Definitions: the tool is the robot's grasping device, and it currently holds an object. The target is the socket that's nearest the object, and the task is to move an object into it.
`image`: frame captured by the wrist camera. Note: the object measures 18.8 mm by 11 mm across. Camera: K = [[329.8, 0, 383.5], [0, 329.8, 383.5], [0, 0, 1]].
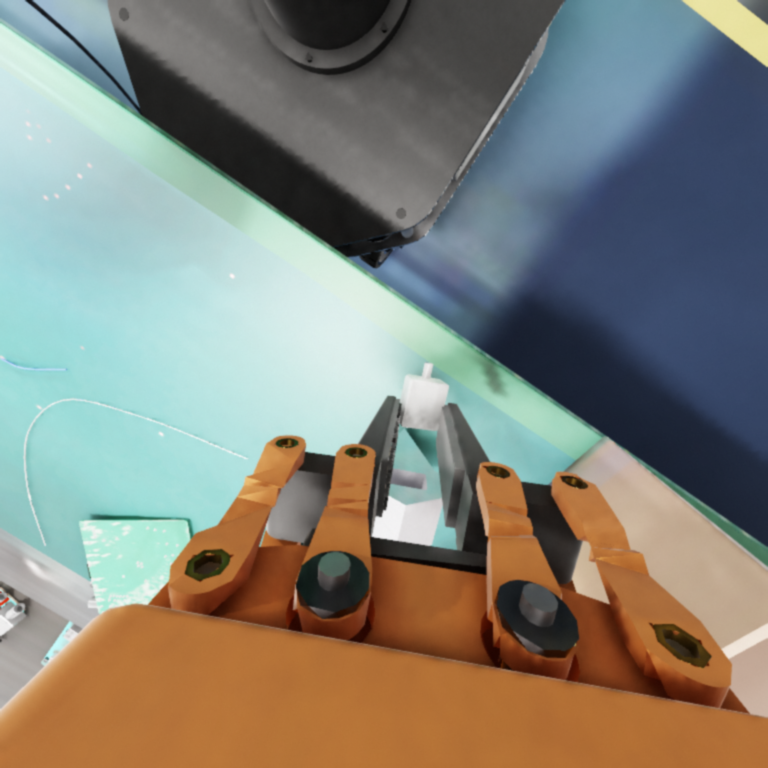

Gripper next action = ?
Swing the object's back end 5° towards the camera, pivoting on its leading end. Roll it 13° clockwise, as seen from its back end. Move the object 3.0 mm towards the camera. Then guide it straight in.
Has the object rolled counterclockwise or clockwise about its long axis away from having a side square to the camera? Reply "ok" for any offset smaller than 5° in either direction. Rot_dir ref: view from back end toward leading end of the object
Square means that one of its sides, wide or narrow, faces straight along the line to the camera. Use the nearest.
Counterclockwise
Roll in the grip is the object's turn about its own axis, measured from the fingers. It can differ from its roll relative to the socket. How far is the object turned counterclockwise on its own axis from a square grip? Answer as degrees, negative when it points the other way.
16
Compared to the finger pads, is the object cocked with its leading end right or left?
Left
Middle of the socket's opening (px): (405, 478)
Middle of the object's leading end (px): (416, 425)
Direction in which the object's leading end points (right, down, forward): [-0.20, 0.96, 0.22]
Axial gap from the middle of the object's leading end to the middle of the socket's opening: 27.6 mm
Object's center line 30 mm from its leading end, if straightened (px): (429, 365)
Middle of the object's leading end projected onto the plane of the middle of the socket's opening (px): (405, 474)
